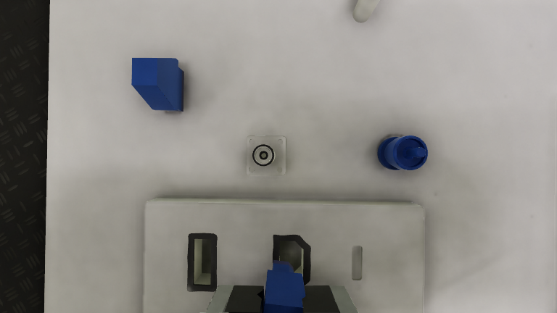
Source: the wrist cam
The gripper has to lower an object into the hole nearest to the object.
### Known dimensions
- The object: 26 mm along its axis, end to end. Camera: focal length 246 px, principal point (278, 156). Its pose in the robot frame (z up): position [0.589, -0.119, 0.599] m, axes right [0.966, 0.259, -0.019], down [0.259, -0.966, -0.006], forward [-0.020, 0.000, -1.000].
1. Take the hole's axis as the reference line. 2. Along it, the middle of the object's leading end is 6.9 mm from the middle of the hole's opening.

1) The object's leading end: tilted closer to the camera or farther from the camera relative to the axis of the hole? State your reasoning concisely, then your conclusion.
If it were straight, the object would be seen about 27° from end-on
It's seen about 34° from end-on
Its tail end leans 34 - 27 = 7° farther from the camera, so its leading end points closer to the camera
Answer: closer

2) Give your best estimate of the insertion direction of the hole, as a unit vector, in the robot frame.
[0.00, 0.00, -1.00]

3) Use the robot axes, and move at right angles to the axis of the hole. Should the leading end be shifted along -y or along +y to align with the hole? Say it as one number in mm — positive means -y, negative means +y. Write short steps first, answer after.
Move right ≈ 4.4 mm, along [0.96, 0.29, 0.00]
Move farther from the camera ≈ -3.8 mm, along [0.29, -0.96, 0.00]
y: 4.4 × 0.29 + -3.8 × -0.96 = 4.9 mm
Answer: -4.9

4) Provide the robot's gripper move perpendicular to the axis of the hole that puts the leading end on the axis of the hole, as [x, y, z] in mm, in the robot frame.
[3.1, 4.9, 0.0]

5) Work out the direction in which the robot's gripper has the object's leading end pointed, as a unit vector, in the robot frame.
[-0.05, 0.13, -0.99]

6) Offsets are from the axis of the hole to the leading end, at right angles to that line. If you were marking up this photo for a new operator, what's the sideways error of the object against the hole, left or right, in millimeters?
Left, 4.4 mm

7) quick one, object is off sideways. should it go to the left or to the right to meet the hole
to the right

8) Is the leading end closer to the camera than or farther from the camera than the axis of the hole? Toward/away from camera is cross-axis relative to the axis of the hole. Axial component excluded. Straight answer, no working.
farther

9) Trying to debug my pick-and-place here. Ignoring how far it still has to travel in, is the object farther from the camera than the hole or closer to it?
Farther
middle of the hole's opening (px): (291, 263)
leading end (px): (280, 281)
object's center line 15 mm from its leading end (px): (281, 310)
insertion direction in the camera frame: [0.02, 0.01, 1.00]
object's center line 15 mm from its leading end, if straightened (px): (280, 304)
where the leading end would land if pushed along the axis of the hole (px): (281, 272)
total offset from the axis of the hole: 5.8 mm
